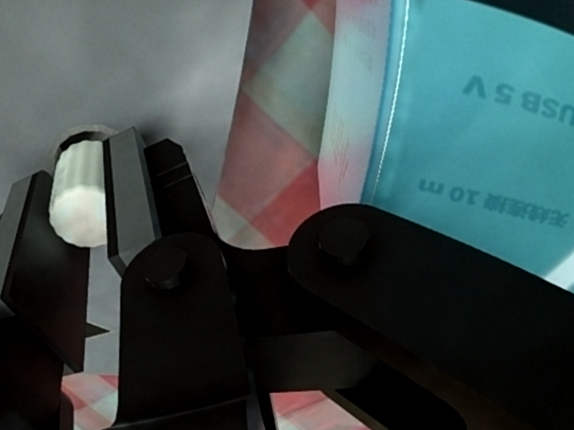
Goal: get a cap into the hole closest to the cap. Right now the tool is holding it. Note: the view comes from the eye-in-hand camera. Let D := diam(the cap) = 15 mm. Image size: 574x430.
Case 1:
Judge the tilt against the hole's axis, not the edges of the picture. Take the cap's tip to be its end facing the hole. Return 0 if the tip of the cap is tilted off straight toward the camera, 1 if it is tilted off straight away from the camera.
1
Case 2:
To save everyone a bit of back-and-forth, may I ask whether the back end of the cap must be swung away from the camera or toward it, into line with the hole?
Away
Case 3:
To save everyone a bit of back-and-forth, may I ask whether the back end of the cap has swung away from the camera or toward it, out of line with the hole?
Toward
